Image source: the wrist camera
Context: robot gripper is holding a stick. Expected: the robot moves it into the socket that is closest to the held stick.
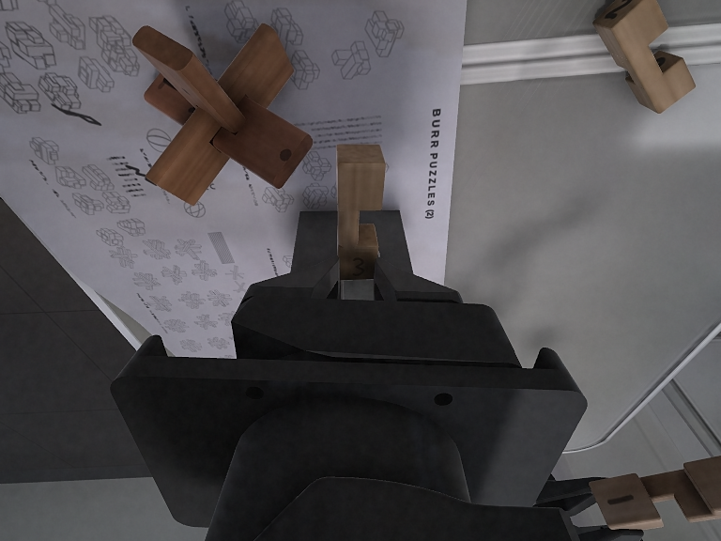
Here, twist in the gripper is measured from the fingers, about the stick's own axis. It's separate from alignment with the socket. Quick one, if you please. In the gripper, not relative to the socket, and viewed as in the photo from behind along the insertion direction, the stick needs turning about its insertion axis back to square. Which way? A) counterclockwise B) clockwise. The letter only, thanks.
B
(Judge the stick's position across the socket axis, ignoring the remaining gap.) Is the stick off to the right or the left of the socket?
It's off to the left.
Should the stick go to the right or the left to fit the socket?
It should go to the right.
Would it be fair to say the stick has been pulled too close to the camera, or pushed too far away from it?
pushed
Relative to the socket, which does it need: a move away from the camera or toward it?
toward
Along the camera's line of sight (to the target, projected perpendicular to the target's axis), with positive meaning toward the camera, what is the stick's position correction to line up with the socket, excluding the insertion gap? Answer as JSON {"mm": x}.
{"mm": 5}
